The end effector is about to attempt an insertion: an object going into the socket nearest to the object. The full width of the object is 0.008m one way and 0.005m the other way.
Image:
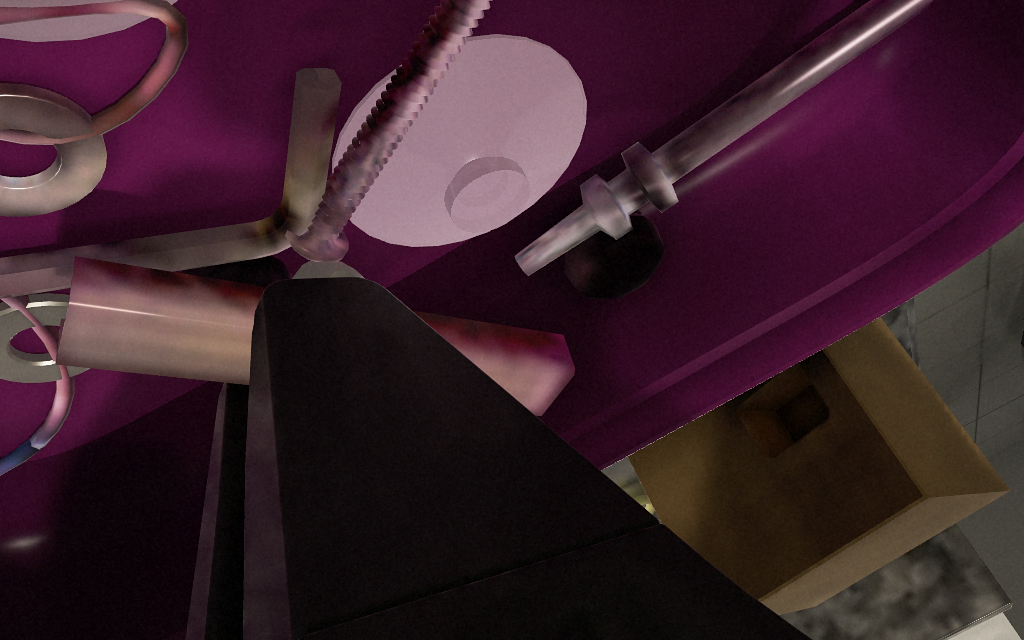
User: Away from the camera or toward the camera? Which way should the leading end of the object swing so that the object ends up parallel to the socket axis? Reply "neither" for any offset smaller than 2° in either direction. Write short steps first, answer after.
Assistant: Leading end at (551, 377)
30 mm back along its center line: (265, 339)
If it were straight, that would be at (296, 356)
The difference has a component of 41.1 px away from the camera
At about 5.81 px/mm, that's 41.1 / 5.81 = 7.1 mm
Its rear end leans asin(7.1 / 30) = 14° that way, so its leading end points toward the camera
Final answer: away

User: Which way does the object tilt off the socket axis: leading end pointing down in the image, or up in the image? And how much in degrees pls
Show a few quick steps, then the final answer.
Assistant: Leading end at (551, 377)
30 mm back along its center line: (265, 339)
If it were straight, that would be at (296, 356)
The difference has a component of 16.2 px up in the image
At about 11.77 px/mm, that's 16.2 / 11.77 = 1.4 mm
Its rear end leans asin(1.4 / 30) = 3° that way, so its leading end points down in the image
Final answer: down, 3°

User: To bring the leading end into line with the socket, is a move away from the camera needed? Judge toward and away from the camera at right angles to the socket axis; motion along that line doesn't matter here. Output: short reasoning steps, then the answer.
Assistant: Leading end at (551, 377), socket at (781, 412)
Gap along the axis ≈ 50.9 mm
Pushed straight in, it lands at (797, 397)
Its miss has a component of 15.0 px toward the camera
Scale that way ≈ 6.32 px/mm
Offset = 15.0 / 6.32 = 2.4 mm
Final answer: yes

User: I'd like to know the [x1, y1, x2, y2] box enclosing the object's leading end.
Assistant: [527, 334, 576, 419]

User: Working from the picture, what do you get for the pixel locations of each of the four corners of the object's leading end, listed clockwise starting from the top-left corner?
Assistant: (563, 334), (576, 372), (539, 419), (527, 381)

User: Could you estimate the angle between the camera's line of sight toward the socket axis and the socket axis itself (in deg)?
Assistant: 30°
